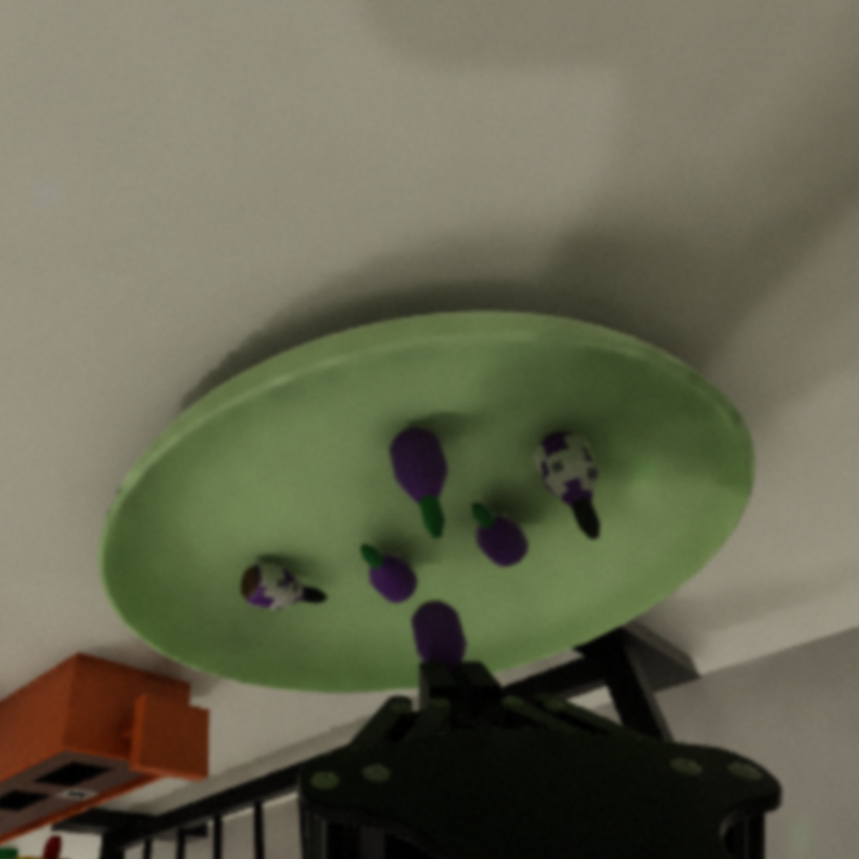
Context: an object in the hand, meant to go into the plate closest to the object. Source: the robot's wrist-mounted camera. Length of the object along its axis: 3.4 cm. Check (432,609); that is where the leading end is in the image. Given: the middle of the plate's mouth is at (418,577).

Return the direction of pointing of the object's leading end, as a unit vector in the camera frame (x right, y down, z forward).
[-0.05, -0.65, 0.76]
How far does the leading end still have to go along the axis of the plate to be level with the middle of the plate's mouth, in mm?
6.4 mm
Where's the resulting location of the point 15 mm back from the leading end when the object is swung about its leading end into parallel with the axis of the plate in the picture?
(443,655)
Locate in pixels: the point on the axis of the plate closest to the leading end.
(422,596)
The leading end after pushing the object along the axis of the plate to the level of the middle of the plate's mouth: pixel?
(428,591)
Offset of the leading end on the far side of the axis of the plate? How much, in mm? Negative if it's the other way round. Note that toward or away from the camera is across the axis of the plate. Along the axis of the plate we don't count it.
10.5
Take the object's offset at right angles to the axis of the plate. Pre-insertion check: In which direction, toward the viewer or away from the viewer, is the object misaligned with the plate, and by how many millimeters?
Away from the viewer, 10.5 mm
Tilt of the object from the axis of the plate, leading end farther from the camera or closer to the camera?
farther
